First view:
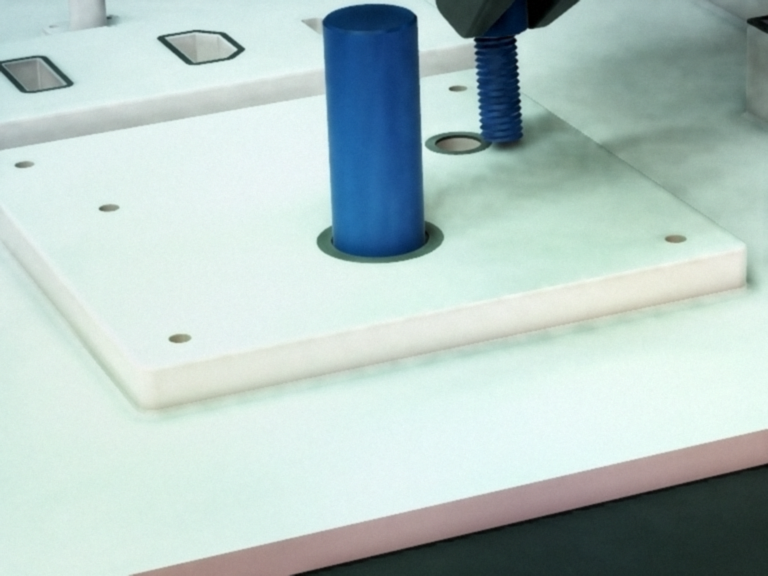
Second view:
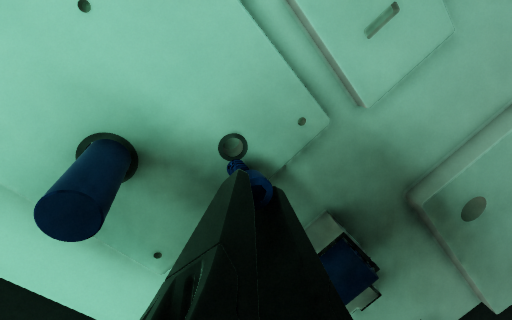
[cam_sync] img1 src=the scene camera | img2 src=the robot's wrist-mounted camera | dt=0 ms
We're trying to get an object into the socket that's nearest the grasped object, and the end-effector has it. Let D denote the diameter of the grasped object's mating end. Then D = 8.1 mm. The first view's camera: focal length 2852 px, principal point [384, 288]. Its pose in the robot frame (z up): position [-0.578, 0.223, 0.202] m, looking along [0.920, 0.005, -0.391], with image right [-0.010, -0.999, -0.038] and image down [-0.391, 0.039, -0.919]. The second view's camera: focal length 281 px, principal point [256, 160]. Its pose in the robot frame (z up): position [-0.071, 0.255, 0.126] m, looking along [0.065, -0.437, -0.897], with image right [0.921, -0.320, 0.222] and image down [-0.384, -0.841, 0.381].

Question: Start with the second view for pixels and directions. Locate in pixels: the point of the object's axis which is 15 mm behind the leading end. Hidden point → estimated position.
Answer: [245, 180]
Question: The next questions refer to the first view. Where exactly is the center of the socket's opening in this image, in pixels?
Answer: [458, 142]
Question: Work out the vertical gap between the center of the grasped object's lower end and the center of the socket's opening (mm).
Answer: 1.7
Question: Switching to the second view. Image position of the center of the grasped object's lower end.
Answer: [235, 167]
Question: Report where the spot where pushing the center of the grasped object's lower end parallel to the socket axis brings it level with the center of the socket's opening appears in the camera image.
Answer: [234, 165]
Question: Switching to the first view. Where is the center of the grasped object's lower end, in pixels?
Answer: [501, 136]
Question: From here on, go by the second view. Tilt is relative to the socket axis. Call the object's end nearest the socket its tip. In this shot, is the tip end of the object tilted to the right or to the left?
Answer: It's tilted to the left.
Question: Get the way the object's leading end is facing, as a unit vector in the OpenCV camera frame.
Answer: [-0.32, -0.30, 0.90]
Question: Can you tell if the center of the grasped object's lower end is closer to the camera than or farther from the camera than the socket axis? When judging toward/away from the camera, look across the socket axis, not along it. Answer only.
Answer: farther
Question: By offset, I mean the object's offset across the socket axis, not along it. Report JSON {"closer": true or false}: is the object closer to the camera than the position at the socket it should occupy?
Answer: {"closer": false}
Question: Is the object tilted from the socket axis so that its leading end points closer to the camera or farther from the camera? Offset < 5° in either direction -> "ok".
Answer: ok
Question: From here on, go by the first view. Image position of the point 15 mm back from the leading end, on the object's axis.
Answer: [496, 59]
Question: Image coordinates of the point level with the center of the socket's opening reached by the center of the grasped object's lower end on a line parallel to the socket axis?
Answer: [502, 145]
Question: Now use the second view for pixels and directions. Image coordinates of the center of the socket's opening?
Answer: [233, 147]
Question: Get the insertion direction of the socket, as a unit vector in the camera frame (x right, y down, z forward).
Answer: [-0.22, -0.38, 0.90]
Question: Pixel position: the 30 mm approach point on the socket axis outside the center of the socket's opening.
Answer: [246, 178]
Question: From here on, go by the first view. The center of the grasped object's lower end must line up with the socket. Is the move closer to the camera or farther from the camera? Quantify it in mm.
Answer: 2.1 mm farther
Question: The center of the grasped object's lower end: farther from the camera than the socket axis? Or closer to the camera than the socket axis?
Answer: closer
